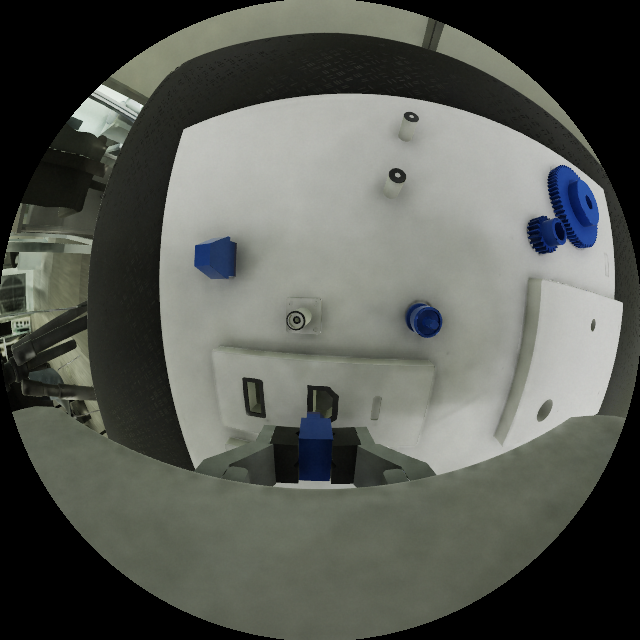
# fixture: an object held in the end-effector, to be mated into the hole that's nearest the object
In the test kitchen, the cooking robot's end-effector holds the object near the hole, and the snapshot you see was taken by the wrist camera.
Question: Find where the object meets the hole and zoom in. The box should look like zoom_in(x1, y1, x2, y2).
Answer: zoom_in(260, 370, 380, 490)
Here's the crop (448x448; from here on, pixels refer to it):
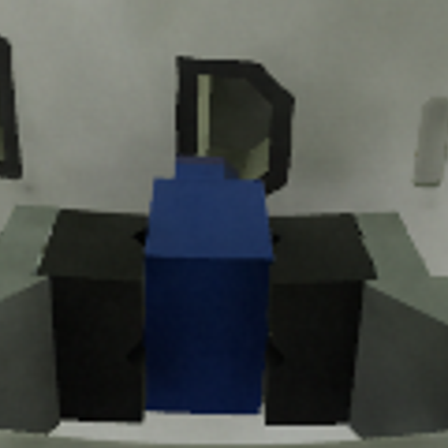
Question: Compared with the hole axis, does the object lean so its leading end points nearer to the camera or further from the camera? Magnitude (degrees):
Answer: further, 7°
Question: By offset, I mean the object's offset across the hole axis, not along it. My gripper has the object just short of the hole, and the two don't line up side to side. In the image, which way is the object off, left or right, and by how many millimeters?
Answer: Left, 0.9 mm
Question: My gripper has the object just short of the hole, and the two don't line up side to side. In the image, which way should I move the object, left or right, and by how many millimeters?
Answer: Right, 0.9 mm
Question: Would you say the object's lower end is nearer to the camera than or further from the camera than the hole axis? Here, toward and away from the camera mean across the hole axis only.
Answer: further
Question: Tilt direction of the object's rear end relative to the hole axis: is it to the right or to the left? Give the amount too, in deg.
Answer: right, 8°
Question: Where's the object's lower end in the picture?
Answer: (205, 213)
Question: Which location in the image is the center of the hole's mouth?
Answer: (232, 137)
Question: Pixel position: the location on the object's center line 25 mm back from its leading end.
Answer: (205, 336)
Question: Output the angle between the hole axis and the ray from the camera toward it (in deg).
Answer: 32°
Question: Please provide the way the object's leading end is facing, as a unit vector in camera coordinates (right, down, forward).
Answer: [-0.02, -0.05, 1.00]
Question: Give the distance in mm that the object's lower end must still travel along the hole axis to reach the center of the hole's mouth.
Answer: 12.1 mm
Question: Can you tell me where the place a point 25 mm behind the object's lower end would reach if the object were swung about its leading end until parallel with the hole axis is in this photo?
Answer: (166, 350)
